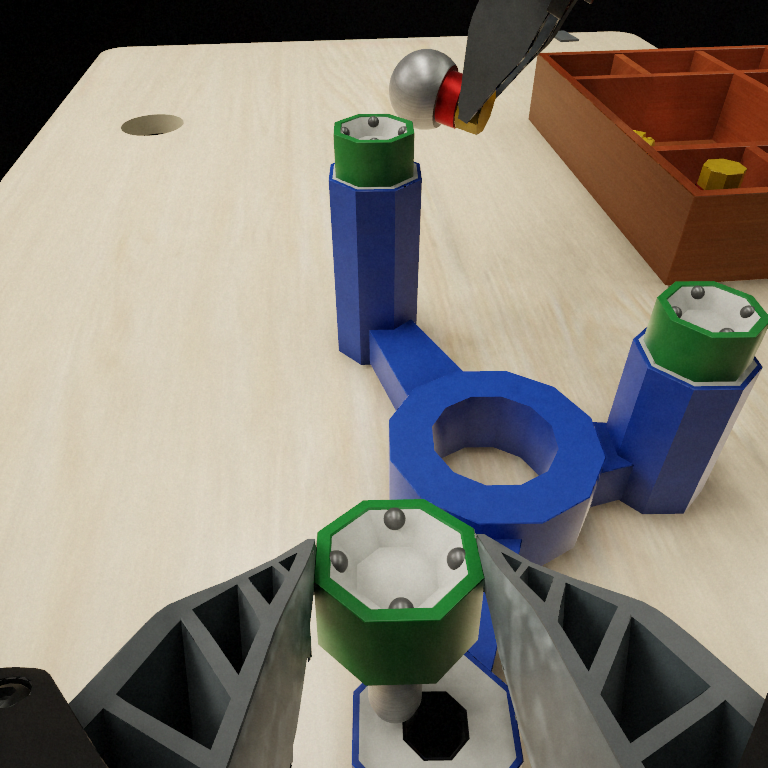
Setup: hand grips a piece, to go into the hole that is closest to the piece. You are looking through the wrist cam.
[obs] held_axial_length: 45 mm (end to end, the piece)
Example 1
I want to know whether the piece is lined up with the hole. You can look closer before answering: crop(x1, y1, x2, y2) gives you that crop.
crop(250, 498, 520, 768)
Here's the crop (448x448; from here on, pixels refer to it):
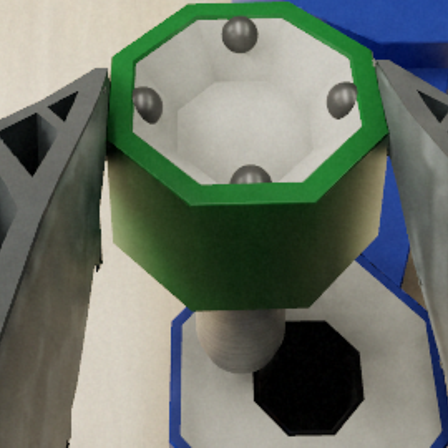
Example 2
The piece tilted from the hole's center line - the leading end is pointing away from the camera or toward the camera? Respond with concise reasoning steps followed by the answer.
If it were straight, the piece would be seen about 23° from end-on
It's seen about 33° from end-on
Its tail end leans 33 - 23 = 10° away from the camera, so its leading end points toward the camera
So: toward
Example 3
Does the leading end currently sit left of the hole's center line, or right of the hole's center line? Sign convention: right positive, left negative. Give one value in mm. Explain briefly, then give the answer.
Leading end at (240, 339), hole at (307, 376)
Gap along the axis ≈ 3.0 mm
Pushed straight in, it lands at (240, 349)
Its miss has a component of 68.8 px left
Scale that way ≈ 7.61 px/mm
Offset = 68.8 / 7.61 = 9.0 mm
So: -9.0
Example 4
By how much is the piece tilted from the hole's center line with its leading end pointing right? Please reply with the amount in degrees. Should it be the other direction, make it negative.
+1
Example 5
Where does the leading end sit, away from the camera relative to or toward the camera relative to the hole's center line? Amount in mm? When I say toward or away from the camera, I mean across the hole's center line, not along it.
away, 2.4 mm
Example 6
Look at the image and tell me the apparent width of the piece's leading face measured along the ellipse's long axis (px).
80 px
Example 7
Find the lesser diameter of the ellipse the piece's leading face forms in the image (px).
74 px
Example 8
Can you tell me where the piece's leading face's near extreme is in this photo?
(236, 378)
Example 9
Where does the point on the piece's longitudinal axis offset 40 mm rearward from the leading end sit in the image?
(244, 123)
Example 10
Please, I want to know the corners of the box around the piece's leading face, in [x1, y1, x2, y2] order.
[200, 303, 280, 378]
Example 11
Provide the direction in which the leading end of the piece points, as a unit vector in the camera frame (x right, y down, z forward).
[0.00, 0.86, 0.51]
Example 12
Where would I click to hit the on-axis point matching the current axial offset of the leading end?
(308, 366)
